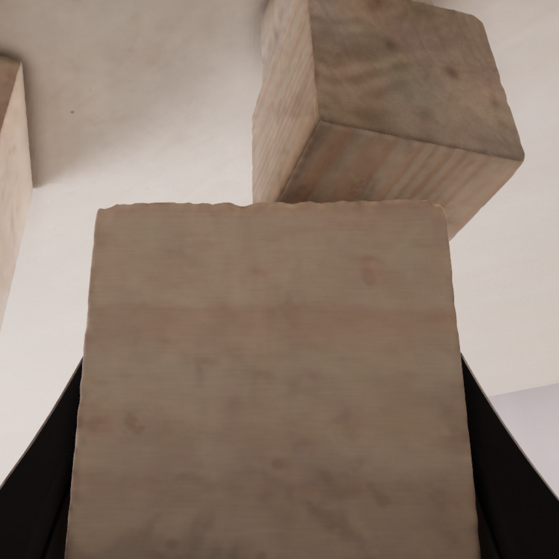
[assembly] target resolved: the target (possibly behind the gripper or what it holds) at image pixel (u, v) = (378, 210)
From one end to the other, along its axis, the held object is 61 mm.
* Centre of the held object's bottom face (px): (269, 251)
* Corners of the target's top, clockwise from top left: (317, 121), (530, 163), (421, 274), (251, 250)
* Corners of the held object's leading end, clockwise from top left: (92, 201), (446, 197), (388, 284), (155, 285)
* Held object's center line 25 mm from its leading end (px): (270, 368)
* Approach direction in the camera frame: [0.00, -0.83, 0.56]
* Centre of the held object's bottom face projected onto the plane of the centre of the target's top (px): (268, 194)
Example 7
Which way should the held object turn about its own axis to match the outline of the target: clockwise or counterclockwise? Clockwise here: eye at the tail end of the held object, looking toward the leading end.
Clockwise
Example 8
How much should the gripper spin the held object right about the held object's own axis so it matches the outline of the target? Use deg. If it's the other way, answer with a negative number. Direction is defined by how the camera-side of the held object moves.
18
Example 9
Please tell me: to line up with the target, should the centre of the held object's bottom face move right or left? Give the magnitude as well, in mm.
25.1 mm right
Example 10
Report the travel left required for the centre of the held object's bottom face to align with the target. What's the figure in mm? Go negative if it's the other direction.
-25.1
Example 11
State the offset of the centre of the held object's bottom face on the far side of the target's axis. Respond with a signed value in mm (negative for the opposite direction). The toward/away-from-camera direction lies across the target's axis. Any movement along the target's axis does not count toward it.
-10.0
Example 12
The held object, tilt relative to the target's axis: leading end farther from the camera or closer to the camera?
Closer
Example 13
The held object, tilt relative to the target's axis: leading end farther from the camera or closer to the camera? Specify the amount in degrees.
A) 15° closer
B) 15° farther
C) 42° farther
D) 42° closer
A
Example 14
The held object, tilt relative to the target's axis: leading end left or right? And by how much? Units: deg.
3° right
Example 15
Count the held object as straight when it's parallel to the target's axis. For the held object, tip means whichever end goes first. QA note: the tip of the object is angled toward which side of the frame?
Right
